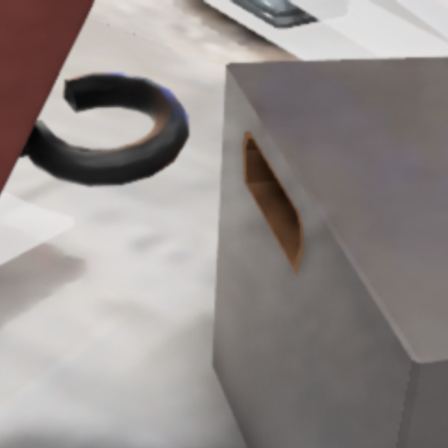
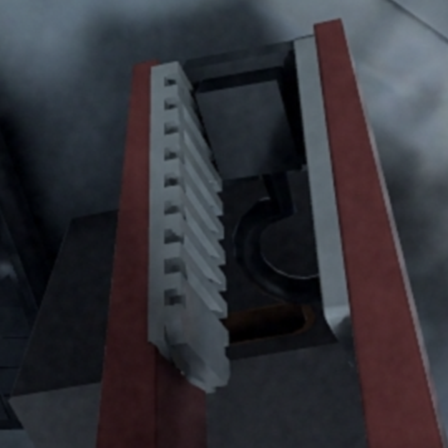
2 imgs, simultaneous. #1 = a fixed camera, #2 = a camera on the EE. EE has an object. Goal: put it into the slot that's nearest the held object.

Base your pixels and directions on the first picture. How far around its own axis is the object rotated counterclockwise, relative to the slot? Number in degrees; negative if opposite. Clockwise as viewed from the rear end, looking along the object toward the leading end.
-8

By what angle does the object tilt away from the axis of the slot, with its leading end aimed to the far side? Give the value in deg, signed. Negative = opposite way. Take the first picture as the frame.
-4

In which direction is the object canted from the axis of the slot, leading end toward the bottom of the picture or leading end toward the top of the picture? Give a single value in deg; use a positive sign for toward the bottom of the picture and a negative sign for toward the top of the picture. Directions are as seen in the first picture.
-6

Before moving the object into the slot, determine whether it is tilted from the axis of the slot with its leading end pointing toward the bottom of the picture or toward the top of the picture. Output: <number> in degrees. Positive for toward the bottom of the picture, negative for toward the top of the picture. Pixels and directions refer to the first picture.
-6

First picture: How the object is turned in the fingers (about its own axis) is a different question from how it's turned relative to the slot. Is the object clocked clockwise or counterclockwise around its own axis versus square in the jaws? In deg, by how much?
clockwise, 6°

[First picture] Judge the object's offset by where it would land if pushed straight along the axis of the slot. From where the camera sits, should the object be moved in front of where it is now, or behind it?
in front
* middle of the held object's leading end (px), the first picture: [188, 114]
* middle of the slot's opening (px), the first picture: [271, 198]
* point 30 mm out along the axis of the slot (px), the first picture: [7, 219]
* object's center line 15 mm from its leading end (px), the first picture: [64, 133]
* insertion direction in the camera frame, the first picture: [0.91, -0.13, 0.40]
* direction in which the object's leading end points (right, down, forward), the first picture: [0.92, -0.21, 0.33]
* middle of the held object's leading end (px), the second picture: [311, 302]
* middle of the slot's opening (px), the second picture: [243, 326]
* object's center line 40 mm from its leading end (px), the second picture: [245, 77]
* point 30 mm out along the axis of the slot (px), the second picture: [190, 187]
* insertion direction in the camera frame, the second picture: [0.29, 0.84, 0.46]
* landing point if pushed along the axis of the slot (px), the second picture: [321, 333]
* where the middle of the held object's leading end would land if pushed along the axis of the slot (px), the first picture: [242, 112]

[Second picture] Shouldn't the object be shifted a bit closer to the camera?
No

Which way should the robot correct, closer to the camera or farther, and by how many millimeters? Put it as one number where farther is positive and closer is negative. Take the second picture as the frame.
+8 mm
